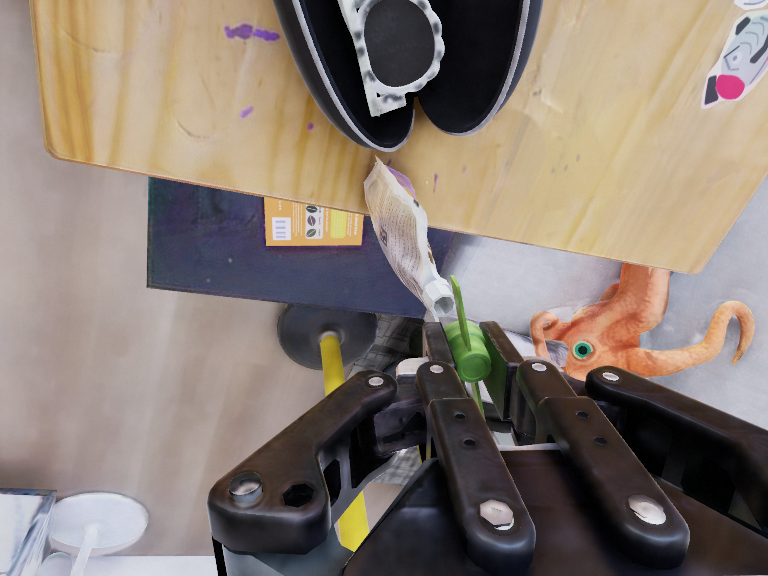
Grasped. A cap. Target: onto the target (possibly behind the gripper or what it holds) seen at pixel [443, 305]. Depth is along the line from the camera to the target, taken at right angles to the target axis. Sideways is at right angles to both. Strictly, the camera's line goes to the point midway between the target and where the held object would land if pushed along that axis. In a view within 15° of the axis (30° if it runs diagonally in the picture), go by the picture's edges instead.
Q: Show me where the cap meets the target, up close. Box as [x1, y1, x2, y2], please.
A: [400, 280, 520, 400]
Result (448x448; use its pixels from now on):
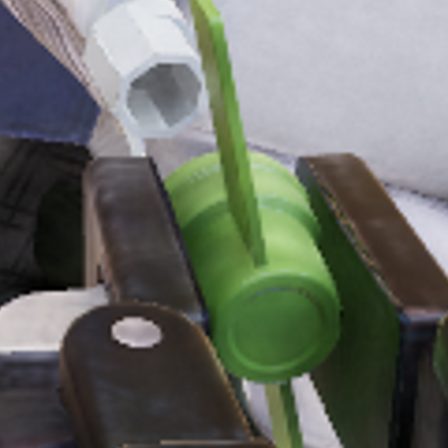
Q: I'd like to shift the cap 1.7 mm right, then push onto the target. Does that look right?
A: No. Tilt the cap's rear end 10° farther from the camera, pivoting on its leading end. Then make that move, and guide it straight on.
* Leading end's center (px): [223, 223]
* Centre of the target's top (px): [163, 96]
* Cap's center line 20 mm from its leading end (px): [279, 331]
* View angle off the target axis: 39°
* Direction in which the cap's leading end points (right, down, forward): [-0.10, -0.39, 0.91]
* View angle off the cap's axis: 34°
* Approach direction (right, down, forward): [-0.22, -0.50, 0.84]
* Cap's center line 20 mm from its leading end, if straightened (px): [300, 351]
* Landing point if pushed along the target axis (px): [151, 105]
